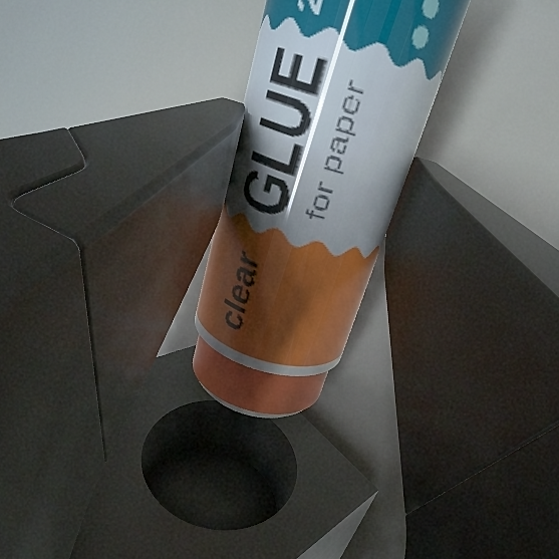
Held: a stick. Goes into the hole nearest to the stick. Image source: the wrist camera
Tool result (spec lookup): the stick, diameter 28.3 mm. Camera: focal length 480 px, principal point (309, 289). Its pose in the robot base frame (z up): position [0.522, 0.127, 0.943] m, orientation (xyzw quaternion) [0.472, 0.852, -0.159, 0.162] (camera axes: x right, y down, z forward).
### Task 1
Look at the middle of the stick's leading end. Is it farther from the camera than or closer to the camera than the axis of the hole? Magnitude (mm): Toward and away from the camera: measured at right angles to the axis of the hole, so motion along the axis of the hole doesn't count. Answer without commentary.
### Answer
Farther, 10.1 mm
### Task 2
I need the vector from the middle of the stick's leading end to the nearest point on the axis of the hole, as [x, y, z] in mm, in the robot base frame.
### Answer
[3.8, 4.0, 8.7]
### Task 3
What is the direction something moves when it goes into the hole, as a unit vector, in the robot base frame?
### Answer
[0.92, 0.00, -0.40]
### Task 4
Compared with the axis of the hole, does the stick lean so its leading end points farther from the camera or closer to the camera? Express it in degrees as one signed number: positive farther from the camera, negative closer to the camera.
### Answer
-8
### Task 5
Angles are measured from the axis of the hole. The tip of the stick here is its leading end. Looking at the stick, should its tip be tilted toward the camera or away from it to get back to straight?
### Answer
away
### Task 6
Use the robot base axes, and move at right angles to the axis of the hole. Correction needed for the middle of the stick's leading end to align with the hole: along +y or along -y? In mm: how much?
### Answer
+y, 4.0 mm
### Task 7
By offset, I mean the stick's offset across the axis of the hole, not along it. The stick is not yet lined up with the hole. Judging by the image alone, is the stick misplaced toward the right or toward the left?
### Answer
Toward the right
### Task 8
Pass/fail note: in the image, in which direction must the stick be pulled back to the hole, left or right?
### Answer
Left
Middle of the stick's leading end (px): (255, 381)
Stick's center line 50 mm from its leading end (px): (330, 125)
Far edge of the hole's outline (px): (239, 404)
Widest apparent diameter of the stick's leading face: 120 px
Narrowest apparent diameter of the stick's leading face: 67 px
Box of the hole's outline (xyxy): [141, 400, 297, 530]
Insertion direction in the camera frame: [-0.29, 0.83, 0.48]
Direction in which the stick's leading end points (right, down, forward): [-0.28, 0.89, 0.36]
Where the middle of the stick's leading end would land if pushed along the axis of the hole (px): (242, 421)
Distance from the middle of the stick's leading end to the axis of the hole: 10.3 mm
